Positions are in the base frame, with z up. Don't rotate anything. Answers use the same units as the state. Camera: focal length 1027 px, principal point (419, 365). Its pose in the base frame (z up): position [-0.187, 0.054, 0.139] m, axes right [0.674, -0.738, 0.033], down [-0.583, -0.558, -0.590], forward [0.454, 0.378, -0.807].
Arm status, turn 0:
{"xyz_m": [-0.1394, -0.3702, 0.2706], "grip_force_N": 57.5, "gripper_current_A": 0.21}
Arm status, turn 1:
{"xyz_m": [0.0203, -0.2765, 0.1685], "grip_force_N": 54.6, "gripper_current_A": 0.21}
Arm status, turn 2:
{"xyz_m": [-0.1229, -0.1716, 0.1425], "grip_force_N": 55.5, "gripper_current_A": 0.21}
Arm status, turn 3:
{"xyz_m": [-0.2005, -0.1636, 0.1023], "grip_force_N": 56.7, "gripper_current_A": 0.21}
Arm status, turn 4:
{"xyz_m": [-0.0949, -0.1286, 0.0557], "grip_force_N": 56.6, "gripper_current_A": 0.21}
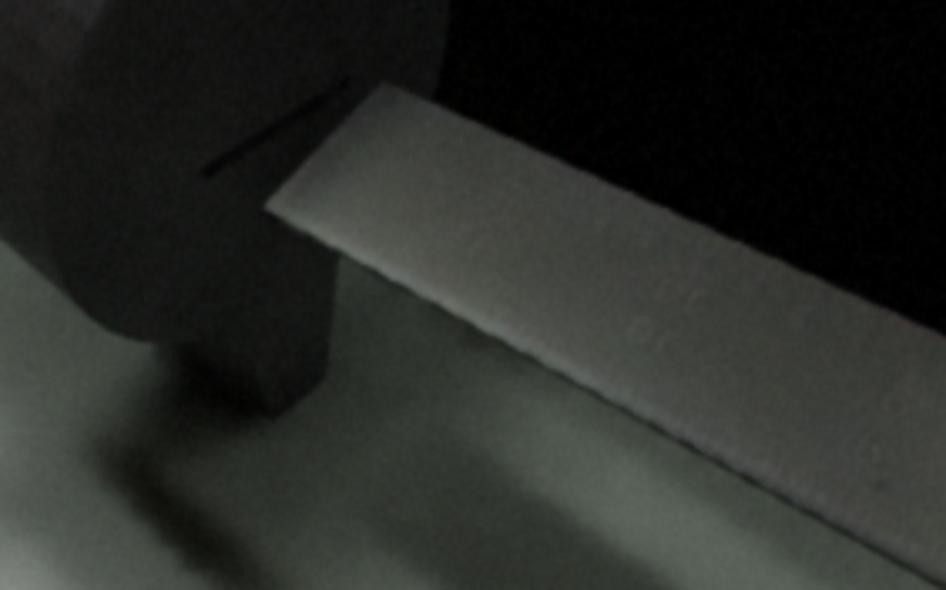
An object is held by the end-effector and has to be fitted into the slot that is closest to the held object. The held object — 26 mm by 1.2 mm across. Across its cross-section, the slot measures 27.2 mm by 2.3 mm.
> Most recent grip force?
56.6 N
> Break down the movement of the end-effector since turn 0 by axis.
[0.0445, 0.2416, -0.2149]
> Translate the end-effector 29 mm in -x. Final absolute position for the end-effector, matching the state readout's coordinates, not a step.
[-0.1239, -0.1286, 0.0557]
